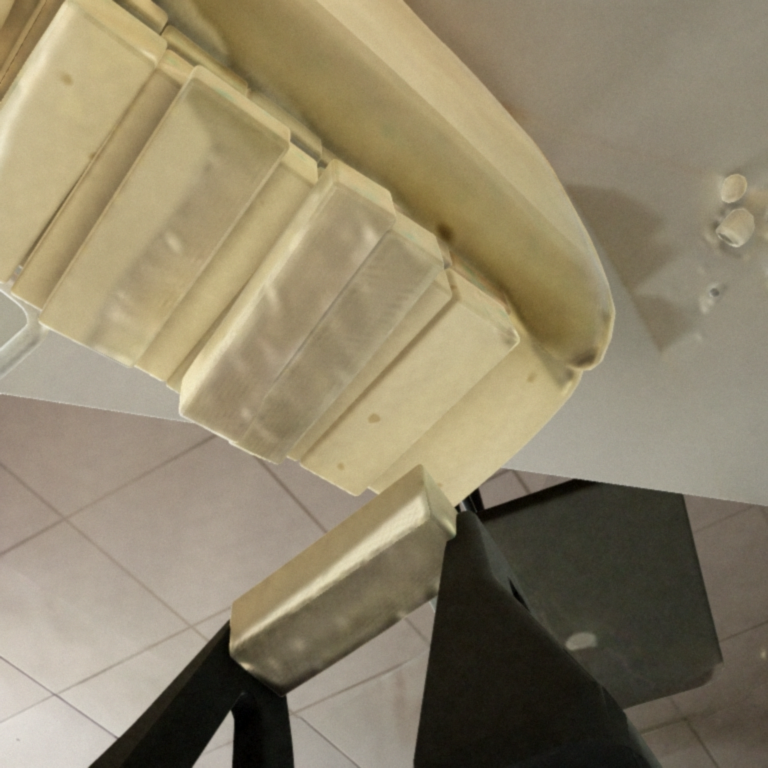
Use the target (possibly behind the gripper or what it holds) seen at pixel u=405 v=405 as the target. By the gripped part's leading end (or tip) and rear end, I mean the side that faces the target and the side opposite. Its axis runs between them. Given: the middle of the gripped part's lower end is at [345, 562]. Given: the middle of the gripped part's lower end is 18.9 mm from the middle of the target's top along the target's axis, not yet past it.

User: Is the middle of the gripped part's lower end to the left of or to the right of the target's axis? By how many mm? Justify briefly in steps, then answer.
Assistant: Leading end at [345, 562], target at [405, 405]
Gap along the axis ≈ 18.9 mm
Pushed straight on, it lands at [340, 494]
Its miss has a component of 74.6 px to the left
Scale that way ≈ 5.05 px/mm
Offset = 74.6 / 5.05 = 14.8 mm
Answer: 14.8 mm left

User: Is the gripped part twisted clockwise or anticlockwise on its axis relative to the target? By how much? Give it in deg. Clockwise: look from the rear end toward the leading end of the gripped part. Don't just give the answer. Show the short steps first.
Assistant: Across its leading end, its midline runs from [250, 629] to [451, 486]
Matched to the target, that would run from [262, 635] to [439, 478]
So it's rolled about 7° clockwise
Answer: 7 degrees clockwise

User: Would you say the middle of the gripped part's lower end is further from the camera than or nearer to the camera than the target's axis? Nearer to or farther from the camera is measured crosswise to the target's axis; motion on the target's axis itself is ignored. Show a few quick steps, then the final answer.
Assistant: Leading end at [345, 562], target at [405, 405]
Gap along the axis ≈ 18.9 mm
Pushed straight on, it lands at [340, 494]
Its miss has a component of 80.2 px further from the camera
Scale that way ≈ 3.92 px/mm
Offset = 80.2 / 3.92 = 20.5 mm
Answer: Further

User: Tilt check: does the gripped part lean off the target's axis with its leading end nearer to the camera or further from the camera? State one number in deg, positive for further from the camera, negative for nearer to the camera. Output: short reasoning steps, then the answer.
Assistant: Leading end at [345, 562]
10 mm back along its center line: [347, 604]
If it were straight, that would be at [347, 603]
The difference has a component of 0.9 px further from the camera
At about 3.83 px/mm, that's 0.9 / 3.83 = 0.2 mm
Its rear end leans asin(0.2 / 10) = 1° that way, so its leading end points nearer to the camera
Answer: -1

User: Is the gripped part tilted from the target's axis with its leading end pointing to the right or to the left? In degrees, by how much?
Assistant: 1 degree right

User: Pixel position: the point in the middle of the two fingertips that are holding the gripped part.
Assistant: [363, 587]

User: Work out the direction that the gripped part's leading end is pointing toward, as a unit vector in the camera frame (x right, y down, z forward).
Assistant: [-0.07, -0.58, 0.81]
